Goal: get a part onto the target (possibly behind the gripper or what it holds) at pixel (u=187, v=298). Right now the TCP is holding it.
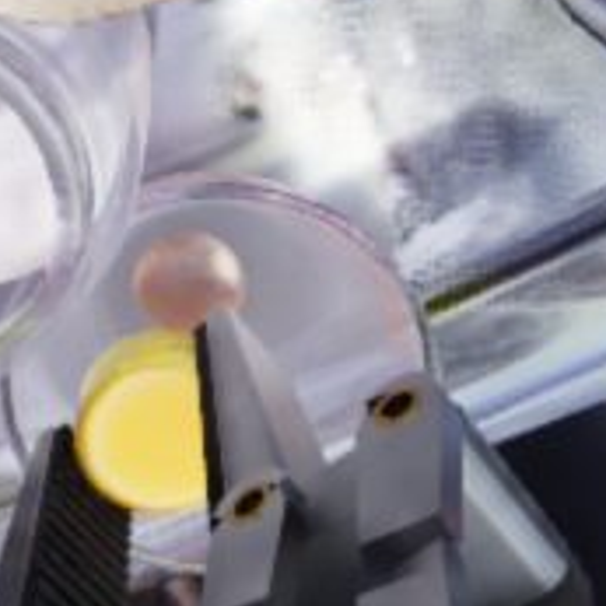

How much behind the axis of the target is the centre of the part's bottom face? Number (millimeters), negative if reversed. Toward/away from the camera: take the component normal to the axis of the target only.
9.1
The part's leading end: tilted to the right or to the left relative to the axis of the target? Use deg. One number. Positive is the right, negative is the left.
-4
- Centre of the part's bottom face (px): [159, 404]
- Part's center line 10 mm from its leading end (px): [161, 430]
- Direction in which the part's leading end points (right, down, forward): [-0.03, -0.42, 0.91]
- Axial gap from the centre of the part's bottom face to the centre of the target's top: 31.1 mm
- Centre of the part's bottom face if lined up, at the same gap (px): [185, 363]
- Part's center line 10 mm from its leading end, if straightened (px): [157, 431]
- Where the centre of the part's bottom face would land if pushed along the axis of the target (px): [165, 334]
